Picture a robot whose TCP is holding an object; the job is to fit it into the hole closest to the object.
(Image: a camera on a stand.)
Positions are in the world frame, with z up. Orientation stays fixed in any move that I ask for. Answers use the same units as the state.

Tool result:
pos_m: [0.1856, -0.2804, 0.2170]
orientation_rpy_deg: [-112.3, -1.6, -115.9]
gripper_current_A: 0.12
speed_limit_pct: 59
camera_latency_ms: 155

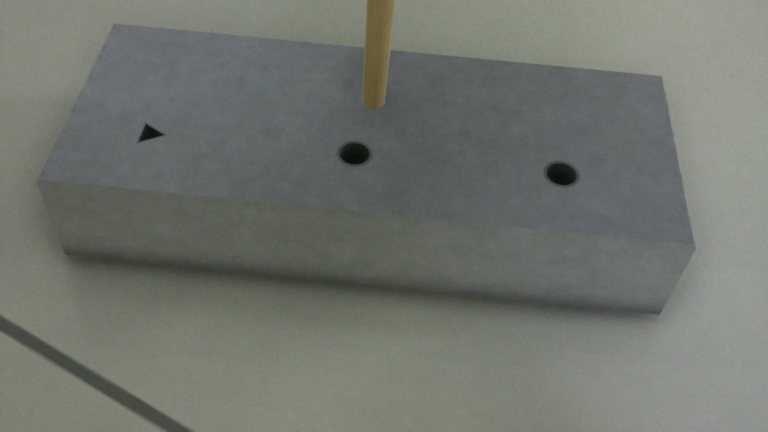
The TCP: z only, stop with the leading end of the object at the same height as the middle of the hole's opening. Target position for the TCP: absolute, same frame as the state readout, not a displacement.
[0.1856, -0.2804, 0.2074]
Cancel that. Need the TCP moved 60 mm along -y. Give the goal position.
[0.1856, -0.3404, 0.2170]
